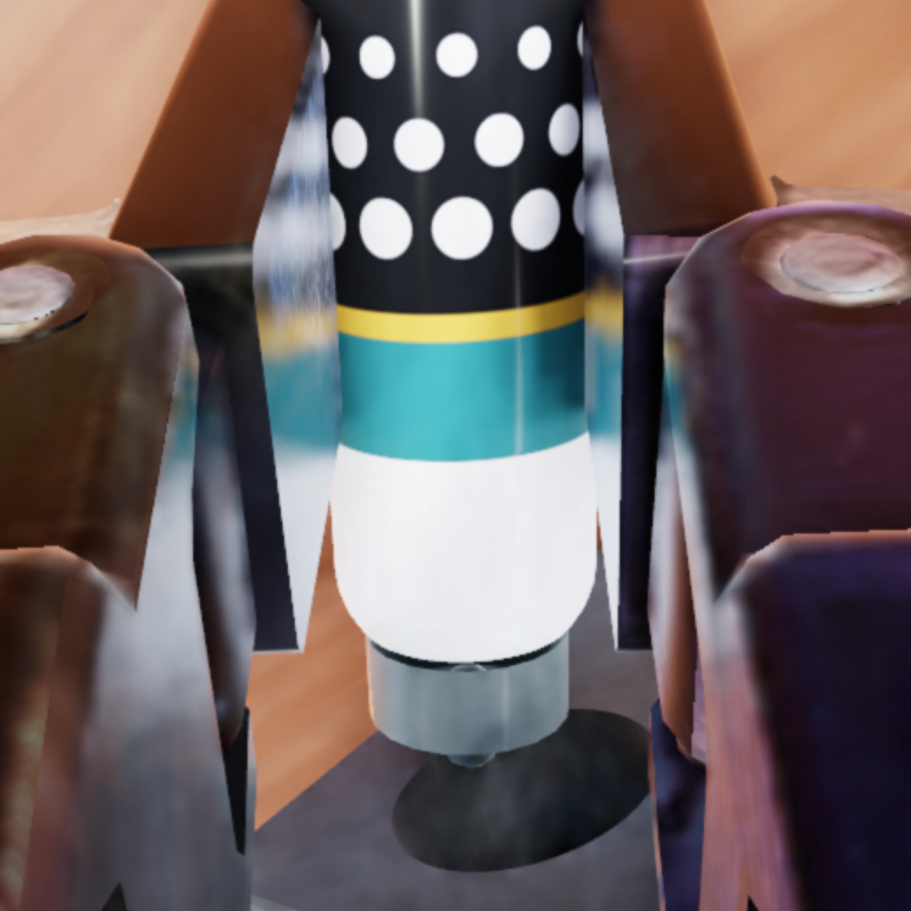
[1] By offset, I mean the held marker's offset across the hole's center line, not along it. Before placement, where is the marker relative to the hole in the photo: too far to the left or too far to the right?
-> It's too far to the left.
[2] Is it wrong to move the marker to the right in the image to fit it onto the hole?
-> No
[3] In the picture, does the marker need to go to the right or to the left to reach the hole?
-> It needs to go to the right.
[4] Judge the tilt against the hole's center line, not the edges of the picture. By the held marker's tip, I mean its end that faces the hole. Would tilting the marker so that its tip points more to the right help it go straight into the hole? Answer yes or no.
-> yes
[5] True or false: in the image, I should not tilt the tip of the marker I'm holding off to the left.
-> True
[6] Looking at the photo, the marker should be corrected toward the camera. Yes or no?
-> Yes
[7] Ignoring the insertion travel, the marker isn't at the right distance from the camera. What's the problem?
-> It's too far from the camera.
